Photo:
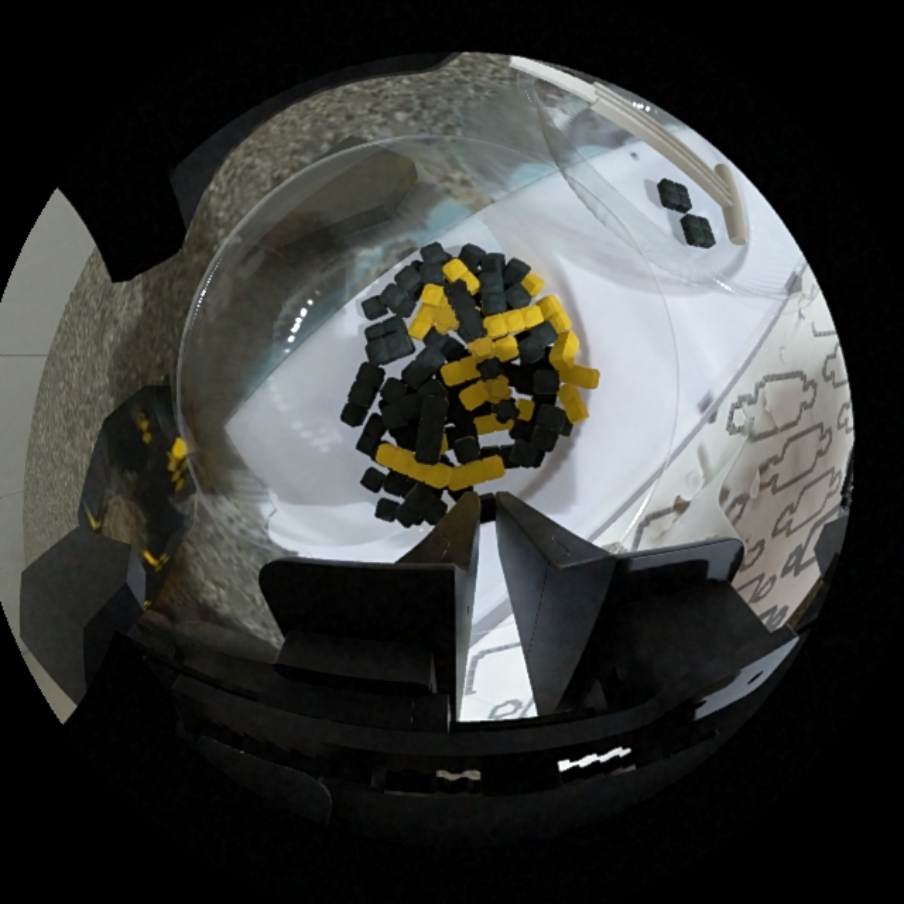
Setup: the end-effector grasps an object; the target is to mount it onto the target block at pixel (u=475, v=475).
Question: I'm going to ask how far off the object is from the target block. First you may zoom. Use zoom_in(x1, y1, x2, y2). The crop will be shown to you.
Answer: zoom_in(410, 430, 560, 580)
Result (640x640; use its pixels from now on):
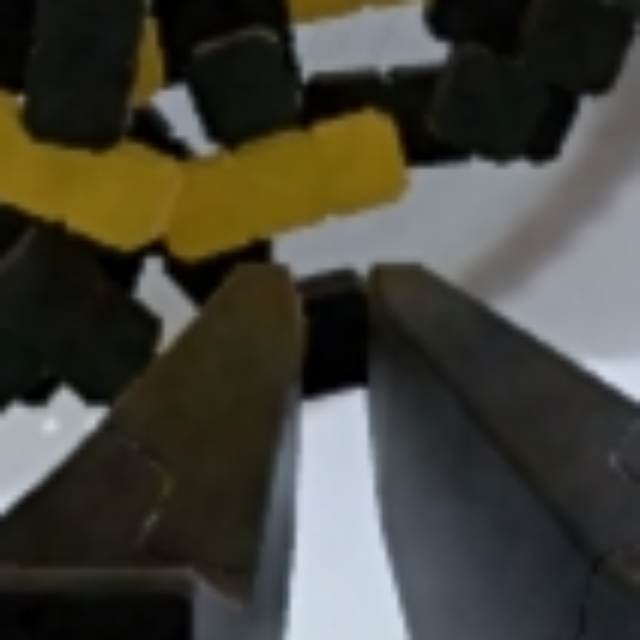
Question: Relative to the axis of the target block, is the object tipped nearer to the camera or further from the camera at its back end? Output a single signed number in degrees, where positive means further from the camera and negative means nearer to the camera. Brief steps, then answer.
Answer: Leading end at (324, 321)
10 mm back along its center line: (336, 359)
If it were straight, that would be at (330, 361)
The difference has a component of 1.2 px nearer to the camera
At about 12.14 px/mm, that's 1.2 / 12.14 = 0.1 mm
Its back end leans asin(0.1 / 10) = 1° that way, so its leading end points further from the camera
Answer: -1
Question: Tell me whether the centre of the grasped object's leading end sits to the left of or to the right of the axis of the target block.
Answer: Right
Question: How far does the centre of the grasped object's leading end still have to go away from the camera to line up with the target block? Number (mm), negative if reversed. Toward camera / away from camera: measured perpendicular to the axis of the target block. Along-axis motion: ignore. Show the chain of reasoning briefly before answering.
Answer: Leading end at (324, 321), target block at (282, 193)
Gap along the axis ≈ 3.5 mm
Pushed straight on, it lands at (323, 308)
Its miss has a component of 119.0 px further from the camera
Scale that way ≈ 11.27 px/mm
Offset = 119.0 / 11.27 = 10.6 mm
Answer: -10.6
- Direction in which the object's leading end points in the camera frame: [0.01, -0.14, 0.99]
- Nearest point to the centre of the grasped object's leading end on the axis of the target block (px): (283, 202)
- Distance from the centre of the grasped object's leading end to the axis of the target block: 10.8 mm
